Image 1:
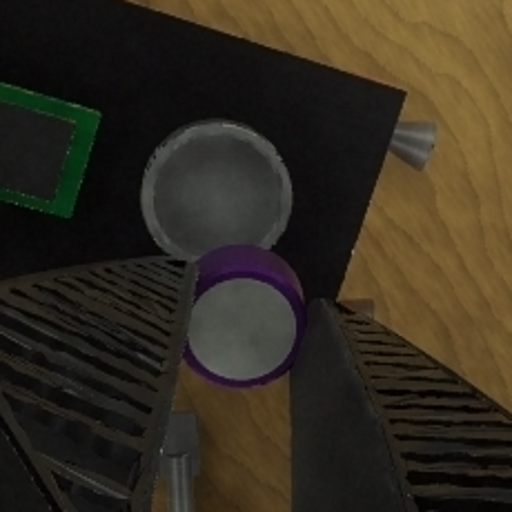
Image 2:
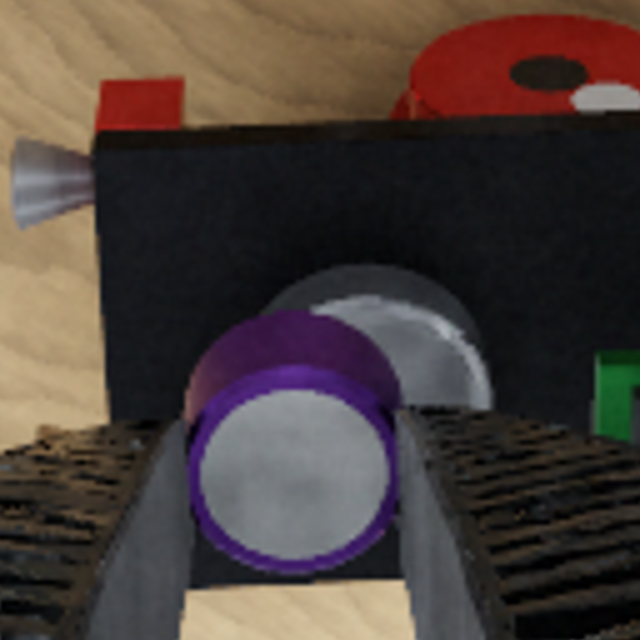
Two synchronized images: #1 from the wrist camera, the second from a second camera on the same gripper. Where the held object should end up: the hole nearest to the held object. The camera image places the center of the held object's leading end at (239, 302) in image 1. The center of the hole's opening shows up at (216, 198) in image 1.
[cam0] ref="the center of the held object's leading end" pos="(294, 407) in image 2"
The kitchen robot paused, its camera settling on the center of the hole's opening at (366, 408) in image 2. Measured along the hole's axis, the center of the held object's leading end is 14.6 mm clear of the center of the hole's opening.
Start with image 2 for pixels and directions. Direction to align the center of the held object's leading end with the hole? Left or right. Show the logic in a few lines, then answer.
Leading end at (294, 407), hole at (366, 408)
Gap along the axis ≈ 14.6 mm
Pushed straight in, it lands at (292, 307)
Its miss has a component of 69.0 px left
Scale that way ≈ 11.14 px/mm
Offset = 69.0 / 11.14 = 6.2 mm
Answer: right
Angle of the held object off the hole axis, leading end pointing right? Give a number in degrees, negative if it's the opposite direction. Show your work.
Leading end at (294, 407)
10 mm back along its center line: (294, 475)
If it were straight, that would be at (295, 485)
The difference has a component of 0.6 px left
At about 12.82 px/mm, that's 0.6 / 12.82 = 0.0 mm
Its tail end leans asin(0.0 / 10) = 0° that way
Answer: 0
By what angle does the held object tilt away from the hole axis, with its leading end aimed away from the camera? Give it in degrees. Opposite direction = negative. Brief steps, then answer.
Leading end at (294, 407)
10 mm back along its center line: (294, 475)
If it were straight, that would be at (295, 485)
The difference has a component of 9.6 px towards the camera
At about 10.82 px/mm, that's 9.6 / 10.82 = 0.9 mm
Its tail end leans asin(0.9 / 10) = 5° that way, so its leading end points away from the camera
Answer: 5
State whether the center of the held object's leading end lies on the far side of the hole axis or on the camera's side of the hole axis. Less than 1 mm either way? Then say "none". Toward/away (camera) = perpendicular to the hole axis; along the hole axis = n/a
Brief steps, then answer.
Leading end at (294, 407), hole at (366, 408)
Gap along the axis ≈ 14.6 mm
Pushed straight in, it lands at (292, 307)
Its miss has a component of 105.4 px towards the camera
Scale that way ≈ 9.6 px/mm
Offset = 105.4 / 9.6 = 11.0 mm
Answer: camera's side
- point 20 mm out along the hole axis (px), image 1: (221, 226)
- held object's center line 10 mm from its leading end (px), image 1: (241, 329)
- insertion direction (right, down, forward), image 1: [-0.10, -0.21, 0.97]
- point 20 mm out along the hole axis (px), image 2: (376, 558)
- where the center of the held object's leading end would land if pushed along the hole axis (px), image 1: (235, 276)
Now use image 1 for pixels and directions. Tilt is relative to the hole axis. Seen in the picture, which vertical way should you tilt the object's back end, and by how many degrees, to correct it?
Up, 5°
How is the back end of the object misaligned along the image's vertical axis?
Tilted down
